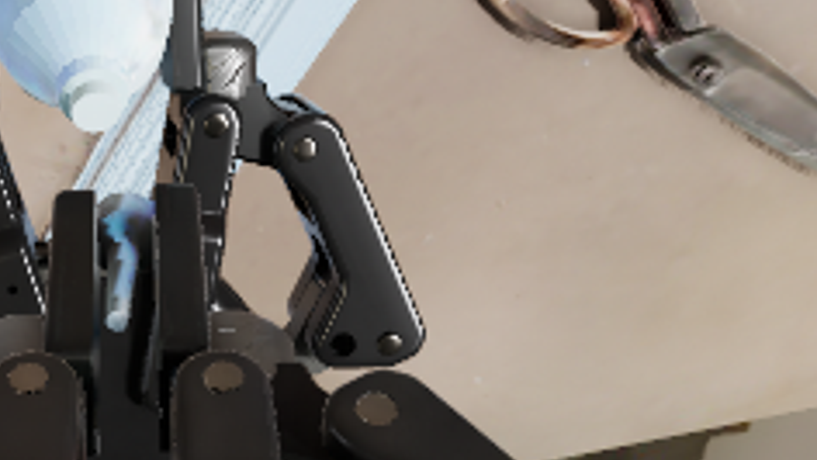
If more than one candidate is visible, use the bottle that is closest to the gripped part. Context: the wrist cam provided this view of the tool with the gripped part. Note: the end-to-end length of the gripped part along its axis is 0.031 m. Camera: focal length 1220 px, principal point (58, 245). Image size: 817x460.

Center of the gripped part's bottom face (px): (125, 228)
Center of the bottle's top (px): (96, 112)
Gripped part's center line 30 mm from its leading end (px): (115, 312)
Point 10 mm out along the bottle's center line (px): (102, 148)
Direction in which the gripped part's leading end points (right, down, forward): [0.10, -0.40, 0.91]
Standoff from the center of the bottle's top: 30.9 mm
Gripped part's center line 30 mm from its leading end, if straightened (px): (150, 371)
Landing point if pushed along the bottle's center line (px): (105, 110)
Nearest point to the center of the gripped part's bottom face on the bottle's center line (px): (115, 230)
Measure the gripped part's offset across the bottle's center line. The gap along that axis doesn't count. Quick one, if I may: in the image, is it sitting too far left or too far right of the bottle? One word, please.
right
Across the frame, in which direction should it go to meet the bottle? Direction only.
left
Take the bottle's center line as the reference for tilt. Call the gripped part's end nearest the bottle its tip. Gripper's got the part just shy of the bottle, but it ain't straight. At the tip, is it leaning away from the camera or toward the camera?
Away
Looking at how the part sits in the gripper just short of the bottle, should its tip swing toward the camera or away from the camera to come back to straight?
Its tip should swing 22.0° toward the camera.
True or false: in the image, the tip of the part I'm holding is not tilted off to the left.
True
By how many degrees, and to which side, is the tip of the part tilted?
6.5° to the right
